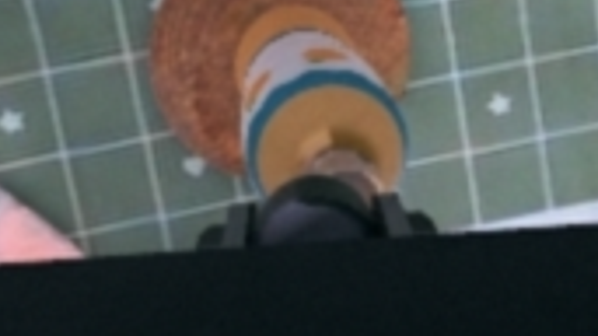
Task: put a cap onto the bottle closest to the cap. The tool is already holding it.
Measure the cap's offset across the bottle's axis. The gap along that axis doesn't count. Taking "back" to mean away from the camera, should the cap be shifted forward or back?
back
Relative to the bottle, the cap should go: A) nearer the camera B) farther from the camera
B
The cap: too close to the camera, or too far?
Too close
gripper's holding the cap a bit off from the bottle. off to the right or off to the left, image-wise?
to the left
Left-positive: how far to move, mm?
-11 mm
